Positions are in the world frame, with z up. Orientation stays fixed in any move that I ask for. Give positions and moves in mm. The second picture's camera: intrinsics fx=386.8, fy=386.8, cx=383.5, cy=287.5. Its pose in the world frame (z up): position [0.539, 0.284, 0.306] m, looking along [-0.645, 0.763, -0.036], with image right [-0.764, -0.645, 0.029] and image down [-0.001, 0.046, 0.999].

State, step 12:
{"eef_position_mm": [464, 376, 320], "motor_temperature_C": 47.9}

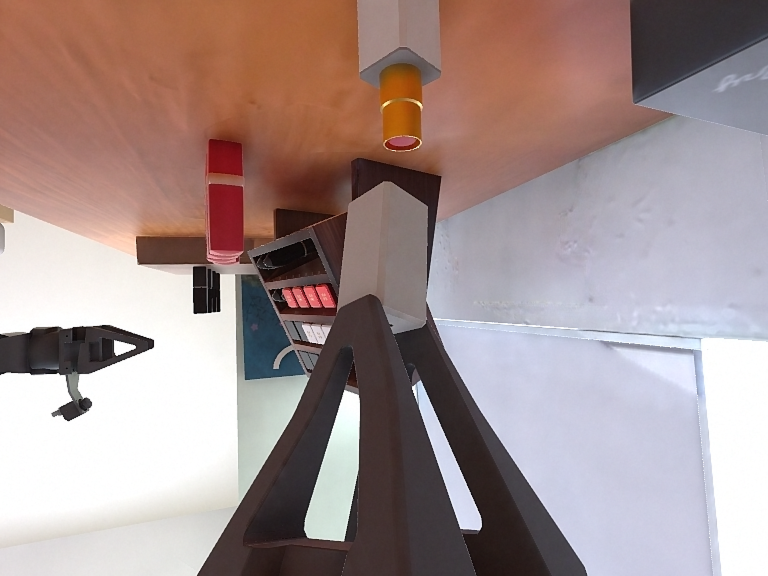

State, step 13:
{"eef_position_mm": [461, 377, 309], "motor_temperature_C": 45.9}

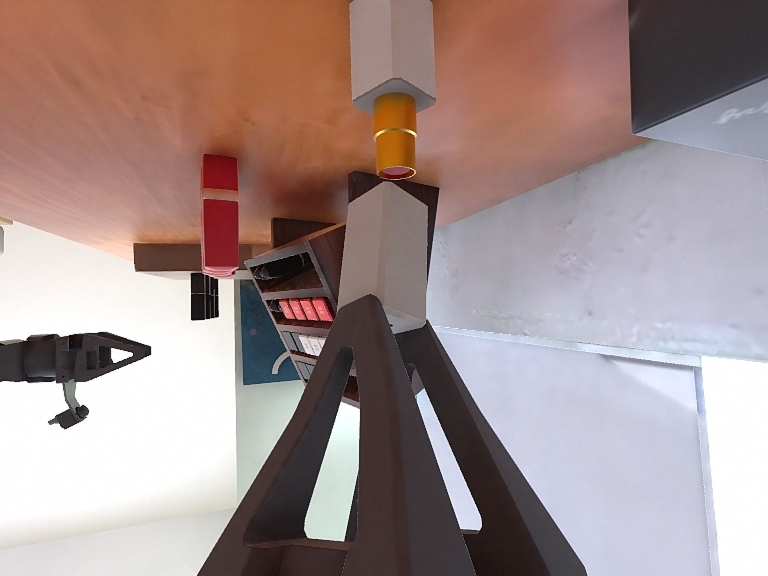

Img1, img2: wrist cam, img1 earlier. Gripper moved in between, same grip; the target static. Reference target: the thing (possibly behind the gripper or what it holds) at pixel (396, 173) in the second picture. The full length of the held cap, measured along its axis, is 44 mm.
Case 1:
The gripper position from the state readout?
[461, 377, 309]
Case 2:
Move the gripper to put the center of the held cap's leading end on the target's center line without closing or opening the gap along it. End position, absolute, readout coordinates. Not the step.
[465, 368, 309]
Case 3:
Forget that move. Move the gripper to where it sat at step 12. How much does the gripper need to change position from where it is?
[3, -1, 11]
